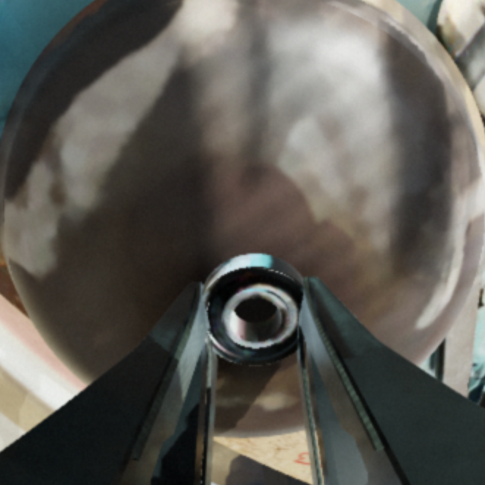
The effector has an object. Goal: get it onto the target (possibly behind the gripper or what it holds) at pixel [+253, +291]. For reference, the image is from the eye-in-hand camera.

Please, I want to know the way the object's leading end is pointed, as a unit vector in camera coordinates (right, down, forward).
[-0.01, -0.14, 0.99]

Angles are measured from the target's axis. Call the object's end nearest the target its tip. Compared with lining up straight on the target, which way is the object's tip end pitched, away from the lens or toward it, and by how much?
Away from the lens, 5°

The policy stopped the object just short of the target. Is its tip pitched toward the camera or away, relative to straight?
Its tip is pitched away from the camera.

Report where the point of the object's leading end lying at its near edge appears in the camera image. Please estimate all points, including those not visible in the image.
(251, 252)

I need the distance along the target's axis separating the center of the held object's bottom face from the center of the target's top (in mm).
3.6

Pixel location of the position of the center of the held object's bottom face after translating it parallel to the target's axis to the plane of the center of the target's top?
(254, 295)

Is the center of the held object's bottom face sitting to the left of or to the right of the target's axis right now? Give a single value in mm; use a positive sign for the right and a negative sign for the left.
+0.1

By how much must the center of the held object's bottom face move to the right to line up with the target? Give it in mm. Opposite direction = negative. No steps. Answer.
-0.1

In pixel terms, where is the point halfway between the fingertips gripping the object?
(251, 301)

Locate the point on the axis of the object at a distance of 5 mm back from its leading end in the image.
(255, 312)

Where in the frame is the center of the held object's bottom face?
(254, 303)

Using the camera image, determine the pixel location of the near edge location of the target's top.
(242, 147)

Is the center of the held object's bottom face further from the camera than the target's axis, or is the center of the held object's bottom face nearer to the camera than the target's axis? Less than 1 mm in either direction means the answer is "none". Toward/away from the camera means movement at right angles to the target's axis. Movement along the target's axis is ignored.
Further

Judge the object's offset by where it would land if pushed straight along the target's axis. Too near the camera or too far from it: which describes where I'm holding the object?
Too far from it.
